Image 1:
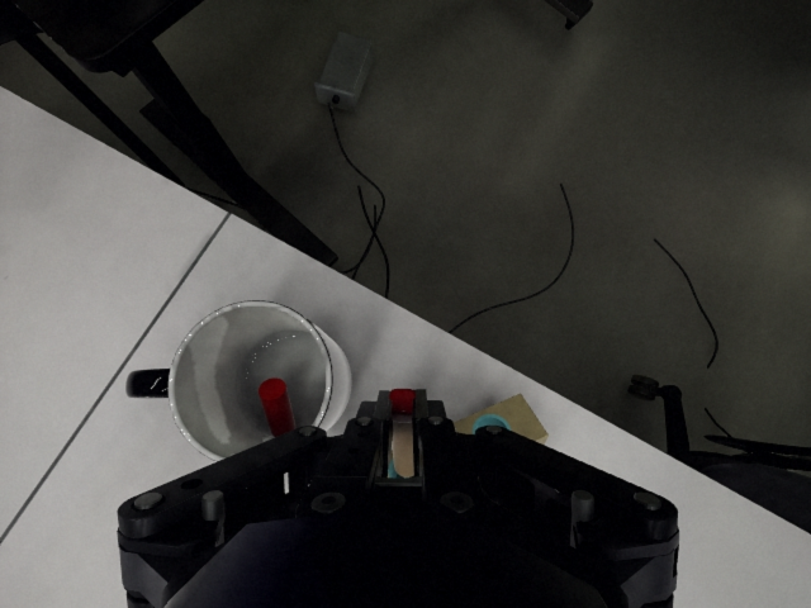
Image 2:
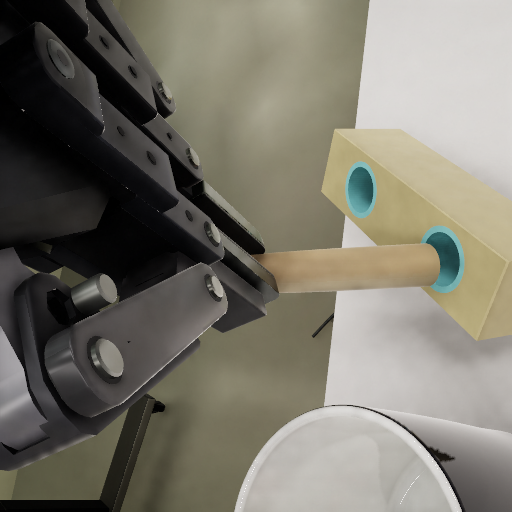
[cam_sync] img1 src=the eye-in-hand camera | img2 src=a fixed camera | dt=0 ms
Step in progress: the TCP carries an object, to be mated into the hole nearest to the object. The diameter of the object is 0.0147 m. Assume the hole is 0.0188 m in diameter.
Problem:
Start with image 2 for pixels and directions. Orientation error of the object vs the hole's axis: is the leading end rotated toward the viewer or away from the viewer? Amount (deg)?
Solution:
1 deg away
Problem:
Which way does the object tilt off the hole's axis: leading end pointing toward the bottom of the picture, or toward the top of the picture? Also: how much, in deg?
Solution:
3 deg down
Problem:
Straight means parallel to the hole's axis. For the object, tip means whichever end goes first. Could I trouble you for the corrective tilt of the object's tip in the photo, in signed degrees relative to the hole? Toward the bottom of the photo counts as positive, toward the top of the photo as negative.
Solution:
-3°
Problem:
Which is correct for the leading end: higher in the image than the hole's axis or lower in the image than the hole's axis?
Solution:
lower
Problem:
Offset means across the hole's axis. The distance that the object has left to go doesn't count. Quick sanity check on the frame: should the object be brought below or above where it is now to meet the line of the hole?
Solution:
Above
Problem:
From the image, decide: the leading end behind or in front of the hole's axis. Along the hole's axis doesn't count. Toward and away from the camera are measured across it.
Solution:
behind
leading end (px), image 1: (406, 463)
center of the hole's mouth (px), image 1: (408, 470)
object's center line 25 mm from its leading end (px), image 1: (405, 448)
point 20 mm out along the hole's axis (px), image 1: (406, 457)
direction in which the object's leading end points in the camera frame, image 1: [0.02, 0.61, 0.79]
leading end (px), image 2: (425, 265)
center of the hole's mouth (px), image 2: (440, 259)
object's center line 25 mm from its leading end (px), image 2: (363, 268)
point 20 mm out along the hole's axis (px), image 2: (391, 264)
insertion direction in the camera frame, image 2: [0.92, -0.08, 0.39]
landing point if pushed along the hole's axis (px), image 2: (438, 263)
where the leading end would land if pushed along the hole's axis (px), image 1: (407, 467)
